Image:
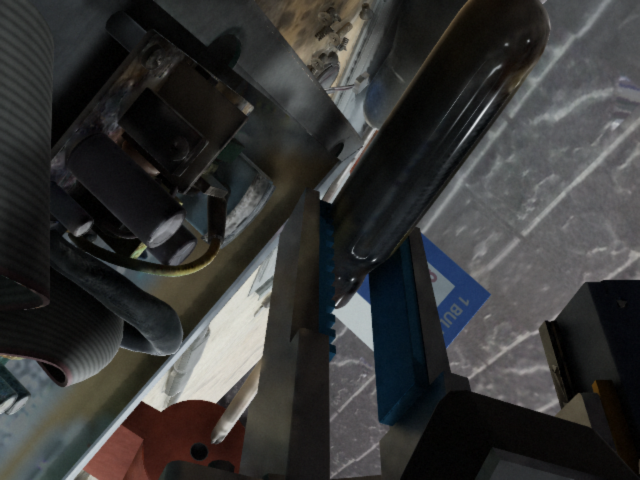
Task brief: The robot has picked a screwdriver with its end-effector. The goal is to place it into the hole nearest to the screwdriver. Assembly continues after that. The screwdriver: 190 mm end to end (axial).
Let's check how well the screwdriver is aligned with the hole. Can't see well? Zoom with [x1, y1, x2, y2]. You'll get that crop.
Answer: [150, 380, 250, 480]
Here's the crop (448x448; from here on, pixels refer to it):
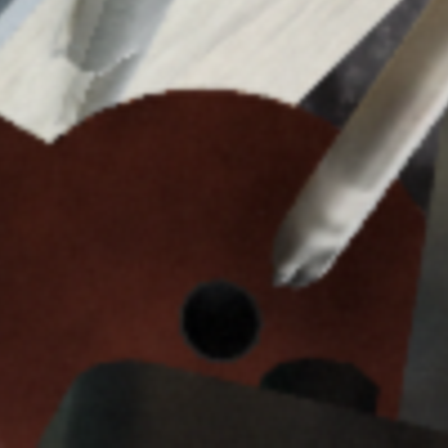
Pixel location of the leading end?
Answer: (280, 279)
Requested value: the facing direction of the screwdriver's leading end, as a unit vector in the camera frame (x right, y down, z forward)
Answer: [-0.40, 0.61, 0.68]
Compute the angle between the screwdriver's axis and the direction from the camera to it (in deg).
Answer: 29°
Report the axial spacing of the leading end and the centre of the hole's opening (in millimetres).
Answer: 3.0 mm
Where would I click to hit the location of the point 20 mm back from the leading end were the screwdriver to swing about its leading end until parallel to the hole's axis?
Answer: (349, 184)
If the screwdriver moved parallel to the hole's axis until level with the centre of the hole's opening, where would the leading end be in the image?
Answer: (271, 293)
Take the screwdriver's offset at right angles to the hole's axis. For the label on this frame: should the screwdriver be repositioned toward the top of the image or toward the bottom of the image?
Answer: Bottom
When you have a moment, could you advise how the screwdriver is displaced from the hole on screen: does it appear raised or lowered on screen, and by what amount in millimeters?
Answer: Raised, 2.9 mm
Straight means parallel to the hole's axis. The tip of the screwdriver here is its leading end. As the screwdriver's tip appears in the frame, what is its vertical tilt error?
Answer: Tip tilted down
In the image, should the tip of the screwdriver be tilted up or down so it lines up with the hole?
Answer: up
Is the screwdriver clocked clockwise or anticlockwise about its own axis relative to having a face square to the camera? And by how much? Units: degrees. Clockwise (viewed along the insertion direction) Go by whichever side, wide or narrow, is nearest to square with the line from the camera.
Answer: Anticlockwise, 32°
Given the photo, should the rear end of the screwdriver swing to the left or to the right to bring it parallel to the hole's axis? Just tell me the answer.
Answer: Left
